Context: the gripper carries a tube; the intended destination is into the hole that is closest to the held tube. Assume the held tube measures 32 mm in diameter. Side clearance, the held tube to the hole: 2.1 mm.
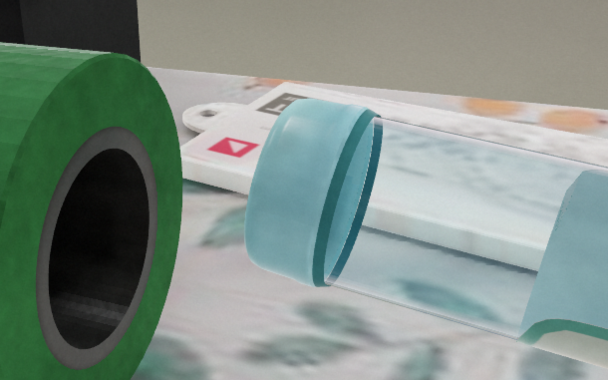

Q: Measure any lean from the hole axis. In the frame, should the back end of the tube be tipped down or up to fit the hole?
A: up

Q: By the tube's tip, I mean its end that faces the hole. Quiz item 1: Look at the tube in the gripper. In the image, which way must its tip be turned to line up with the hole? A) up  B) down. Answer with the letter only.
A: B

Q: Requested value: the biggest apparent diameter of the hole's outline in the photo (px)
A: 204 px

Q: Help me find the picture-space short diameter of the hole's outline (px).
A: 94 px

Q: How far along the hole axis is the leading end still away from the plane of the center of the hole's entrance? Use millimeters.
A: 23.8 mm

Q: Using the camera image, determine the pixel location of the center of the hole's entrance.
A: (103, 250)

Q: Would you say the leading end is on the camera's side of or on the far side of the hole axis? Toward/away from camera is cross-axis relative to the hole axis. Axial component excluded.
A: Far side

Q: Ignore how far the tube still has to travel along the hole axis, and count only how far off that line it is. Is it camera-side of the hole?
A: No.

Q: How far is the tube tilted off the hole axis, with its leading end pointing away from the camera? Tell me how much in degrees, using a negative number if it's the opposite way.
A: -3.9

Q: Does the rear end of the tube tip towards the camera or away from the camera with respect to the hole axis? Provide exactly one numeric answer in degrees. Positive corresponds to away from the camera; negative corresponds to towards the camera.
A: 3.9

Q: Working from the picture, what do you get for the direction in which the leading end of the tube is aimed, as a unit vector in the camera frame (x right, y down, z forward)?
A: [-0.88, -0.30, 0.37]

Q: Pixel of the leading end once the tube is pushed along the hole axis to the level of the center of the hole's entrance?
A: (154, 164)

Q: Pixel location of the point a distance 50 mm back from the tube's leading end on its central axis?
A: (570, 257)

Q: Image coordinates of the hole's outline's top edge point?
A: (120, 149)

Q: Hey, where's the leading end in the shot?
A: (273, 181)

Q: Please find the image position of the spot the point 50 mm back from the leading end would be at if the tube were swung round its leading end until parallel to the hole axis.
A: (579, 227)
